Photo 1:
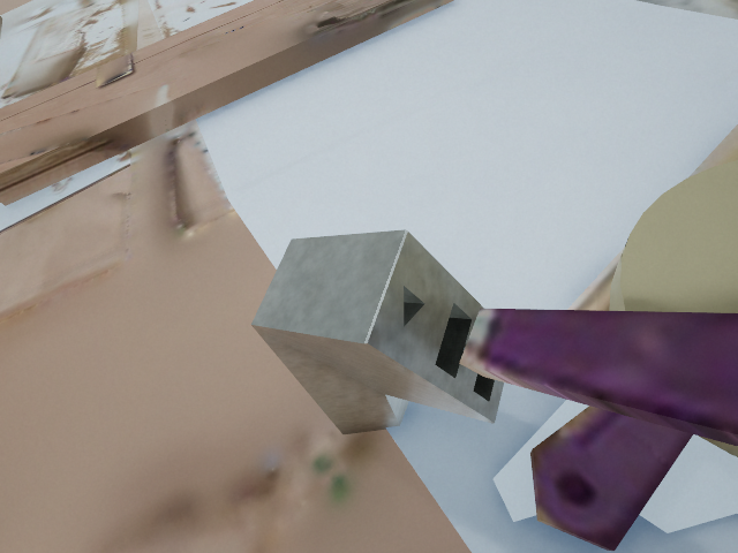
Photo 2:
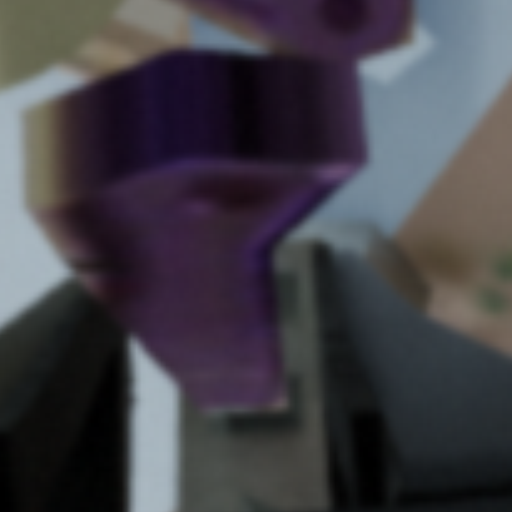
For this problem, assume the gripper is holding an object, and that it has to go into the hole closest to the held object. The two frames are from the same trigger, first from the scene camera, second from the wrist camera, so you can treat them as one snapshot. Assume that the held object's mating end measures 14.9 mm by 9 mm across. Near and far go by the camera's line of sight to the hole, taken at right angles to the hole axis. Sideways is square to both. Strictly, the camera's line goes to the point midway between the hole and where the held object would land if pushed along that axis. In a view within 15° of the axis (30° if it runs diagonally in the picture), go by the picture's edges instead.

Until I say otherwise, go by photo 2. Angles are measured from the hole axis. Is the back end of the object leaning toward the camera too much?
Yes
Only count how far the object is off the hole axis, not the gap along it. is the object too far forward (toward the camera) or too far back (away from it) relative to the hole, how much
too far back, 2 mm
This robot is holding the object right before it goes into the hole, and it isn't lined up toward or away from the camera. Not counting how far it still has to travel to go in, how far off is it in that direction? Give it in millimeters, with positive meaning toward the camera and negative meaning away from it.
-2 mm
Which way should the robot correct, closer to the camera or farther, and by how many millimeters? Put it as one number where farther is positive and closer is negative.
-2 mm
